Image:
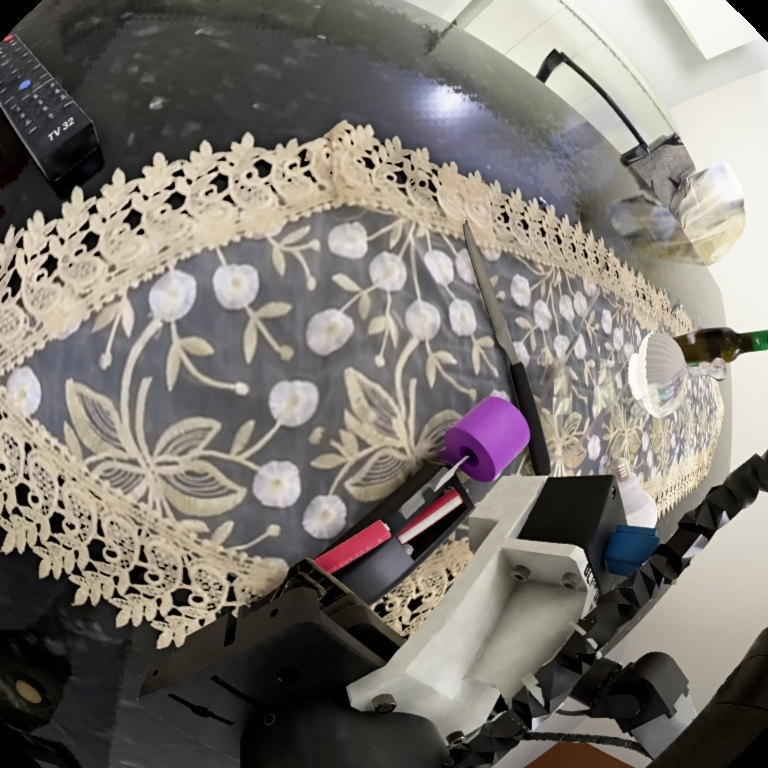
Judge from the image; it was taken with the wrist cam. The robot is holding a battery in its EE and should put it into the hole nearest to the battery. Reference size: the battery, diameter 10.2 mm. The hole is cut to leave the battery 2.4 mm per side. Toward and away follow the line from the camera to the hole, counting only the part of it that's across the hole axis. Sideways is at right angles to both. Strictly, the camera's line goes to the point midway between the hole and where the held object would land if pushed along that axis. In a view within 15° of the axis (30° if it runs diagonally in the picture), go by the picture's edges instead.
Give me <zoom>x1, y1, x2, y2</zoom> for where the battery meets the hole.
<zoom>300, 400, 510, 610</zoom>
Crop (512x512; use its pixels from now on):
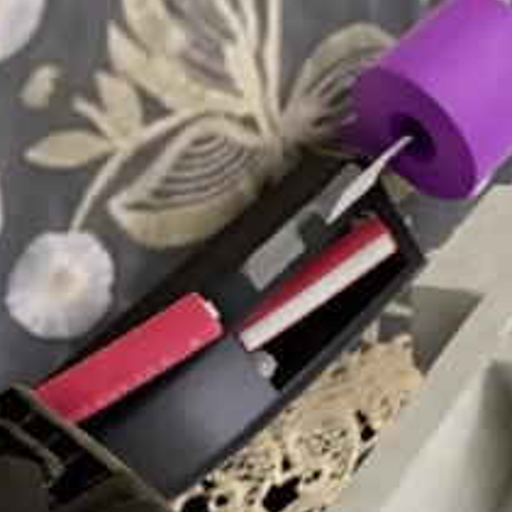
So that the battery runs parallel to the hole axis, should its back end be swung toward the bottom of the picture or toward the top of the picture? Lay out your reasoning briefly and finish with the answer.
Leading end at (213, 308)
30 mm back along its center line: (91, 385)
If it were straight, that would be at (98, 398)
The difference has a component of 15.2 px toward the top of the picture
At about 4.91 px/mm, that's 15.2 / 4.91 = 3.1 mm
Its back end leans asin(3.1 / 30) = 6° that way, so its leading end points toward the bottom of the picture
=> down
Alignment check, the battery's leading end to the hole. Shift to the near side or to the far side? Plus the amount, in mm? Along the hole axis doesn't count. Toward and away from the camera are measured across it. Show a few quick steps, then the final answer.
Leading end at (213, 308), hole at (411, 137)
Gap along the axis ≈ 61.3 mm
Pushed straight in, it lands at (414, 135)
Its miss has a component of 3.6 px to the near side
Scale that way ≈ 2.06 px/mm
Offset = 3.6 / 2.06 = 1.7 mm
=> far side, 1.7 mm
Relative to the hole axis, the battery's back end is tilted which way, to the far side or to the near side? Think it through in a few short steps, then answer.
If it were straight, the battery would be seen about 79° from end-on
It's seen about 91° from end-on
Its back end leans 91 - 79 = 12° to the far side, so its leading end points to the near side
=> far side
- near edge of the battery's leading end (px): (213, 308)
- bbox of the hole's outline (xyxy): [387, 111, 436, 162]
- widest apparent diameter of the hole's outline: 64 px
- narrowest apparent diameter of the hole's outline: 31 px
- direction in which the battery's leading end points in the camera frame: [0.83, -0.52, 0.19]
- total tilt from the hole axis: 14 degrees
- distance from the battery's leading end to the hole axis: 1.7 mm
